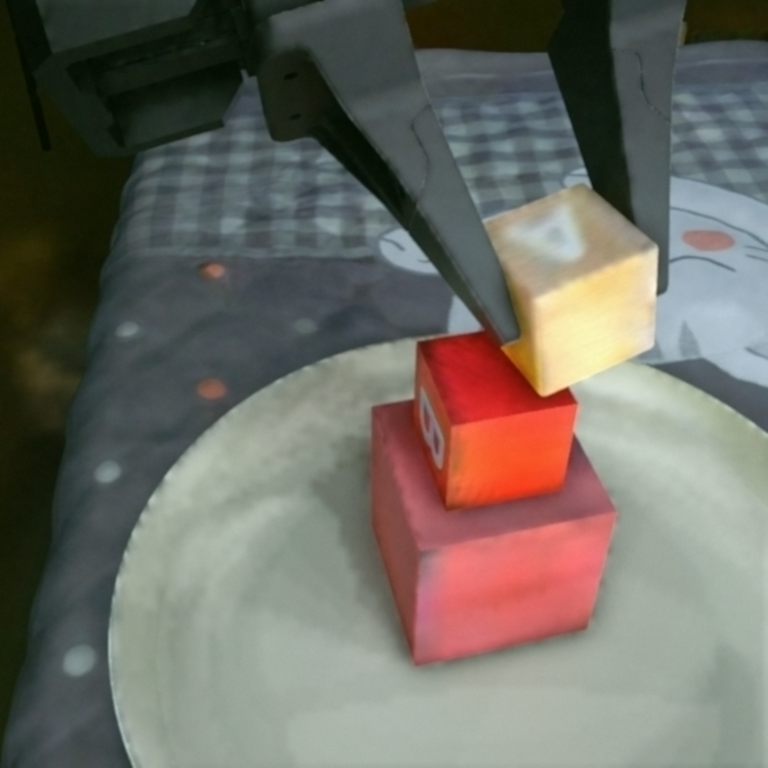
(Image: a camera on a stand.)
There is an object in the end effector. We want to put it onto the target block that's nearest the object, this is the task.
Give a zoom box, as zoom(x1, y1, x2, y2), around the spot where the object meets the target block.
zoom(280, 80, 730, 530)
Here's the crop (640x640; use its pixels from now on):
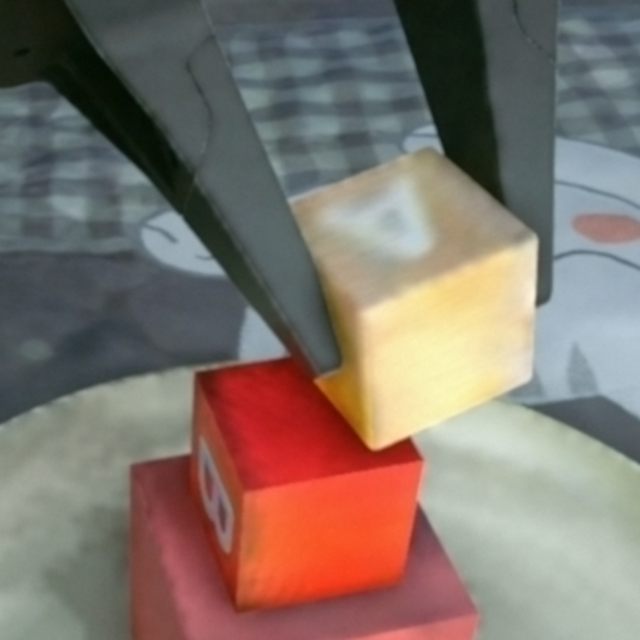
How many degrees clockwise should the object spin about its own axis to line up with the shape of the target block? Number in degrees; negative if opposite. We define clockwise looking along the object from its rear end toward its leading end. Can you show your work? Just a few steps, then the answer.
Across its leading end, its midline runs from [326, 399] to [483, 330]
Matched to the target block, that would run from [320, 390] to [490, 339]
So it's rolled about 9° counterclockwise
=> +9
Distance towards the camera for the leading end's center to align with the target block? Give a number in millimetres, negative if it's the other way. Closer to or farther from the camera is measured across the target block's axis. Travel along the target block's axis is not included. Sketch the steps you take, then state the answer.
Leading end at [405, 364], target block at [305, 414]
Gap along the axis ≈ 7.3 mm
Pushed straight on, it lands at [400, 398]
Its miss has a component of 27.0 px away from the camera
Scale that way ≈ 4.0 px/mm
Offset = 27.0 / 4.0 = 6.8 mm
=> +6.8
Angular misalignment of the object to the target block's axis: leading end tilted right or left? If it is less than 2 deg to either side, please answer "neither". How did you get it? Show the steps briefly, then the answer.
Leading end at [405, 364]
20 mm back along its center line: [401, 269]
If it were straight, that would be at [421, 264]
The difference has a component of 20.1 px left
At about 6.67 px/mm, that's 20.1 / 6.67 = 3.0 mm
Its rear end leans asin(3.0 / 20) = 9° that way, so its leading end points right
=> right
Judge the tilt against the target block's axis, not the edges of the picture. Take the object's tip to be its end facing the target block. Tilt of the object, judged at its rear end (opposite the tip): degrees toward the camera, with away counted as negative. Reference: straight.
4°
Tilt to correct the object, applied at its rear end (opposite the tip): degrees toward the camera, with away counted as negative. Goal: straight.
-4°
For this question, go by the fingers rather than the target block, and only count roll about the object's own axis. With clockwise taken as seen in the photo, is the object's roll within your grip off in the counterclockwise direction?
Yes
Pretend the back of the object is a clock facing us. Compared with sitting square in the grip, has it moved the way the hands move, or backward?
It has moved backward, 8°.
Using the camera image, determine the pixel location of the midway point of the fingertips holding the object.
[440, 338]
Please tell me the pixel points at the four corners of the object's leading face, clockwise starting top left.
[284, 348], [435, 283], [535, 382], [372, 455]
